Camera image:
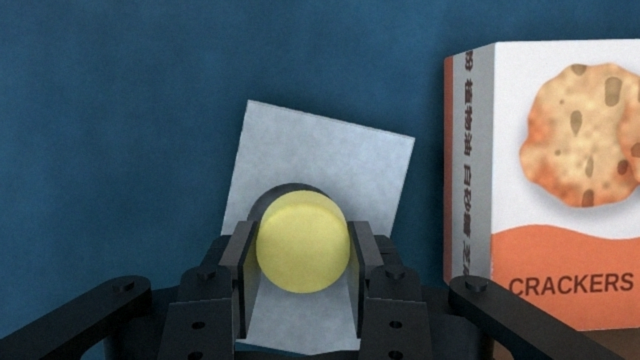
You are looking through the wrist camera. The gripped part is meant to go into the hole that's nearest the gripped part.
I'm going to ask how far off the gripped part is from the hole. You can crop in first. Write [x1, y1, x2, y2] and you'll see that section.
[180, 130, 390, 340]
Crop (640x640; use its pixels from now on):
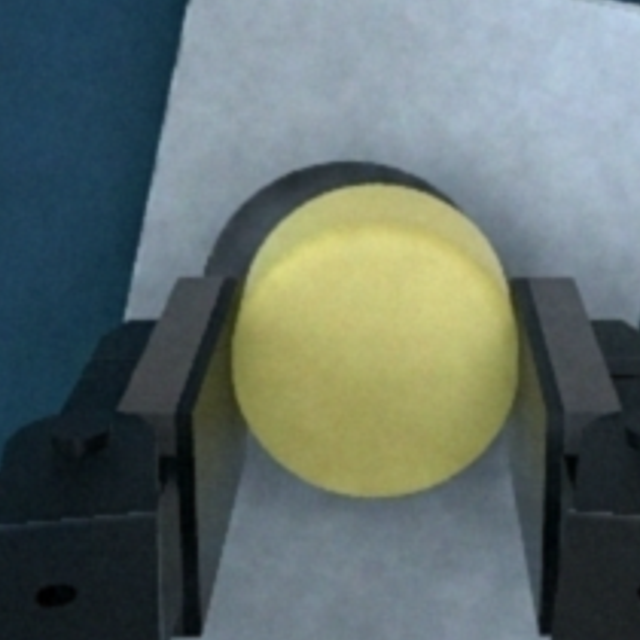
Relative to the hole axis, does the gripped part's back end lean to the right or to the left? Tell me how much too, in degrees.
1.1° left
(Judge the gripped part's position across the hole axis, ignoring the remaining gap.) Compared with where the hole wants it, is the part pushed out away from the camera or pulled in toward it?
Pulled in
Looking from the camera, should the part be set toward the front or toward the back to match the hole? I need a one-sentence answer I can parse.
It should be set toward the back.
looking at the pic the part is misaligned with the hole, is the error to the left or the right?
to the right
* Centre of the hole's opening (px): [349, 307]
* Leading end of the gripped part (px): [376, 313]
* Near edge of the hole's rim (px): [346, 160]
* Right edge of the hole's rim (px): [497, 304]
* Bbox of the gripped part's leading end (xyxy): [243, 184, 509, 437]
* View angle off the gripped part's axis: 18.5°
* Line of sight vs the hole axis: 15.5°
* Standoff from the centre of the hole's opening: 5.6 mm
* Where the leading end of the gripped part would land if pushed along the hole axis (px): [375, 300]
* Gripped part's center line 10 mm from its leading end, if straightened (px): [377, 338]
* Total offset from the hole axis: 3.3 mm
